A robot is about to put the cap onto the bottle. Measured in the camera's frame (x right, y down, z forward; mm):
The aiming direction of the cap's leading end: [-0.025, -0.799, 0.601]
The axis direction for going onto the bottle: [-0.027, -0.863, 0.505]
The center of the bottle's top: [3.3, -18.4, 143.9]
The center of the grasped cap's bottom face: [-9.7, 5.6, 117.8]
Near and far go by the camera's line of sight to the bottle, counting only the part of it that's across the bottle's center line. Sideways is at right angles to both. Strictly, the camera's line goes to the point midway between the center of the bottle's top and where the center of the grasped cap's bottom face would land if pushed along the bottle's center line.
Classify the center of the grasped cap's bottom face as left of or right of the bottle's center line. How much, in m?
0.014 m left
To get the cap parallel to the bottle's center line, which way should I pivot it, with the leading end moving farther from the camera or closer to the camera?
closer
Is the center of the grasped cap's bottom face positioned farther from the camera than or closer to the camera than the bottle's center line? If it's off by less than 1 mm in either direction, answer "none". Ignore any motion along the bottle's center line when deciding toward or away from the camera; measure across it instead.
closer
